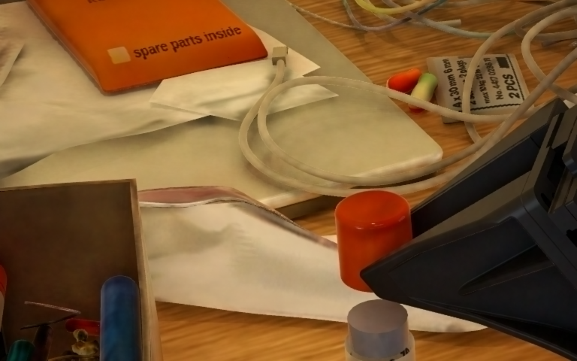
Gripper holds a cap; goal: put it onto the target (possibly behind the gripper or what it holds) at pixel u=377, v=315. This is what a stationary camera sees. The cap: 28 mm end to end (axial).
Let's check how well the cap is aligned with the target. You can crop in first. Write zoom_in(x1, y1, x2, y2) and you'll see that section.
zoom_in(290, 180, 470, 360)
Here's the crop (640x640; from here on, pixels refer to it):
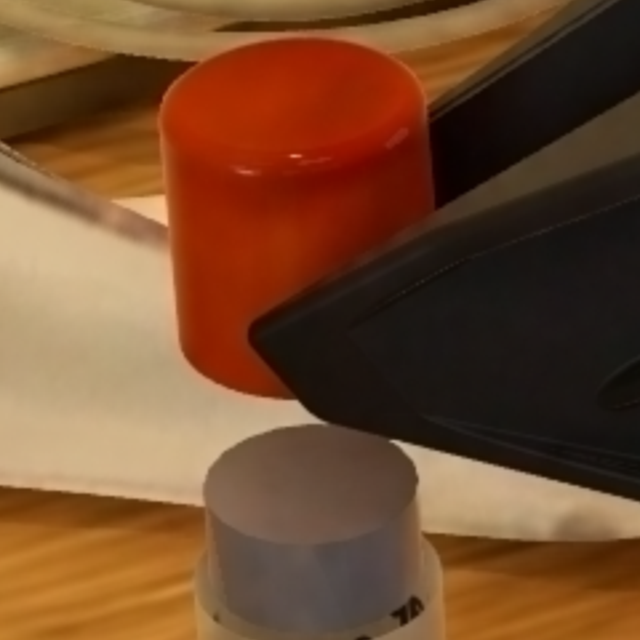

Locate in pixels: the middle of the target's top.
(310, 483)

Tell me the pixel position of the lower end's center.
(311, 331)

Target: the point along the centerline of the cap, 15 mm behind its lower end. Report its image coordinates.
(301, 202)

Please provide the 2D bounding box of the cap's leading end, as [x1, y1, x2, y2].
[178, 263, 445, 401]

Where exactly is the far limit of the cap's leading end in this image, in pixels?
(307, 263)

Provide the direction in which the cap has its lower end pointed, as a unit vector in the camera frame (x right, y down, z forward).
[0.09, 0.88, 0.47]

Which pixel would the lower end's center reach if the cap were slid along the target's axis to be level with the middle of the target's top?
(319, 463)

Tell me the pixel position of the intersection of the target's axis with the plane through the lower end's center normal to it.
(302, 350)

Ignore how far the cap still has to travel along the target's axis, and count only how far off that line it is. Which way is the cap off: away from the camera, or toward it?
away

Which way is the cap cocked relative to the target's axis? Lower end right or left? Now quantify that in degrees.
1° right

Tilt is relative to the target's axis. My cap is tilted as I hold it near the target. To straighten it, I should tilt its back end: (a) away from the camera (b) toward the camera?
b

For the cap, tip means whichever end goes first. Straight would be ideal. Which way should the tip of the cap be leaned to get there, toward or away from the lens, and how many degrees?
Away from the lens, 2°
